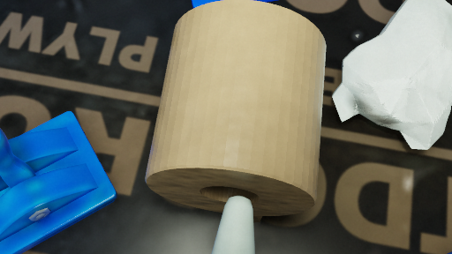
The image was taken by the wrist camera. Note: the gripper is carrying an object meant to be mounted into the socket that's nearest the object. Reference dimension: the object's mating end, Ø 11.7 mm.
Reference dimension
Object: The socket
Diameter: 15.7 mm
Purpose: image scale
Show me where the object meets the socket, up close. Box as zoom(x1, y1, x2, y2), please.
zoom(180, 104, 330, 254)
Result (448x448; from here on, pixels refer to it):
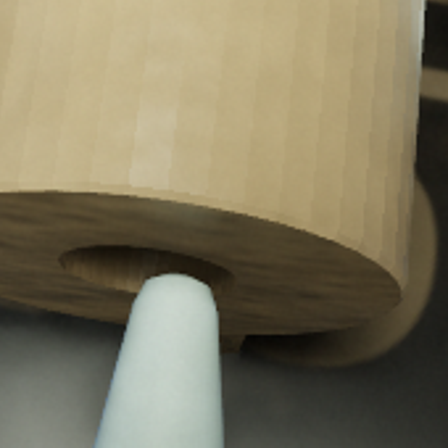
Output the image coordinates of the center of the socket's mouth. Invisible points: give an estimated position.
[147, 272]
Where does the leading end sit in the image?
[178, 277]
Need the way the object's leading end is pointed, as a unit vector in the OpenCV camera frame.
[0.12, -0.92, 0.38]
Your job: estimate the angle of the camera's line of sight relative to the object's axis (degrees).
75 degrees
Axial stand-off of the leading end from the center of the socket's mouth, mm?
3.4 mm
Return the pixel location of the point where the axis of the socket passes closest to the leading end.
[143, 310]
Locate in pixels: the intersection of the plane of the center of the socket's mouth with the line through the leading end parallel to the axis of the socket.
[183, 236]
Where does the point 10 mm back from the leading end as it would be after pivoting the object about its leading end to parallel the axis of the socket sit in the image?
[163, 405]
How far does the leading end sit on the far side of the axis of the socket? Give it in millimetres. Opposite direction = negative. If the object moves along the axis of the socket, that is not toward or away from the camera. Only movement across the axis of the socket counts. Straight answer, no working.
-12.6
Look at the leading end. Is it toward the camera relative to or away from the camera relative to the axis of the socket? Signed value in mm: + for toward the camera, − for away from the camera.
12.6
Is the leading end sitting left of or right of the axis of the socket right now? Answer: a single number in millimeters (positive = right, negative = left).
2.6
